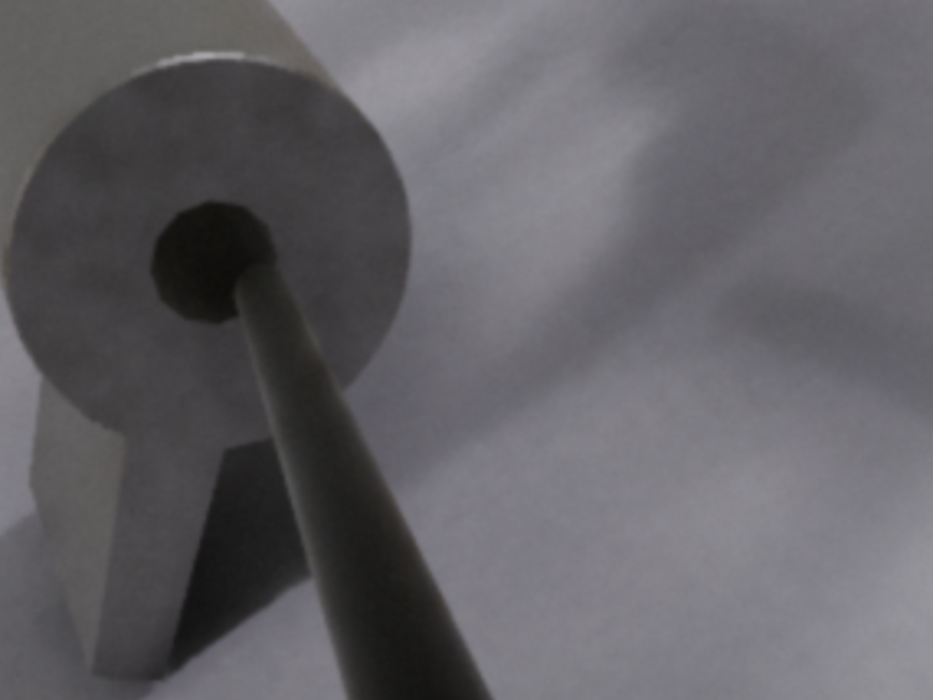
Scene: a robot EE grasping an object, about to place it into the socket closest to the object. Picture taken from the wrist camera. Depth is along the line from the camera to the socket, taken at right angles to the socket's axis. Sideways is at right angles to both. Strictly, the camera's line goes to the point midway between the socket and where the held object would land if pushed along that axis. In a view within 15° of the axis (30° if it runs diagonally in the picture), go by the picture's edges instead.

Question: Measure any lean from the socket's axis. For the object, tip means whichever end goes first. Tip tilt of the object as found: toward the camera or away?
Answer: As found, the tip is tilted 13° away from the camera.

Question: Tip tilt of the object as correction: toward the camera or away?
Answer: As correction, the tip should be tilted 13° toward the camera.

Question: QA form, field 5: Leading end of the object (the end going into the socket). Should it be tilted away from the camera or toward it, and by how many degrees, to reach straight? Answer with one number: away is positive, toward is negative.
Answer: -13°

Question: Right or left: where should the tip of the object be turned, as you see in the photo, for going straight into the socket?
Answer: left

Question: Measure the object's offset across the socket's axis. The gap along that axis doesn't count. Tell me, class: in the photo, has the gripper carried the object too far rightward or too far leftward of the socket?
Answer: It has carried it too far rightward.
